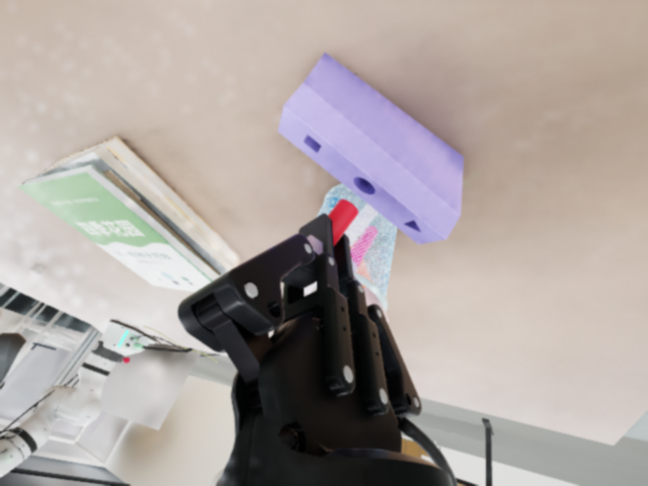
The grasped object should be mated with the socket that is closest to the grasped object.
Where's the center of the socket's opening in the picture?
(364, 186)
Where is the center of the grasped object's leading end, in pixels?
(349, 205)
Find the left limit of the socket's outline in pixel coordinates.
(353, 178)
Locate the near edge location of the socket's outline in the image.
(367, 181)
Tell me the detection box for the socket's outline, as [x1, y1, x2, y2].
[353, 177, 375, 194]
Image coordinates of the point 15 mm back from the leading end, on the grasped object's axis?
(336, 223)
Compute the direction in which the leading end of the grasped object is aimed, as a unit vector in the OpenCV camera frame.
[0.59, -0.79, 0.19]
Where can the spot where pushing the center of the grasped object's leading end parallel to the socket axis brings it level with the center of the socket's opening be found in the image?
(363, 186)
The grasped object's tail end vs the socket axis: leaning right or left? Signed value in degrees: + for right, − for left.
-1.7
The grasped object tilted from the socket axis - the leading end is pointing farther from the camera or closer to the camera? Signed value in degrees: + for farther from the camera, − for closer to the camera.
-3.0
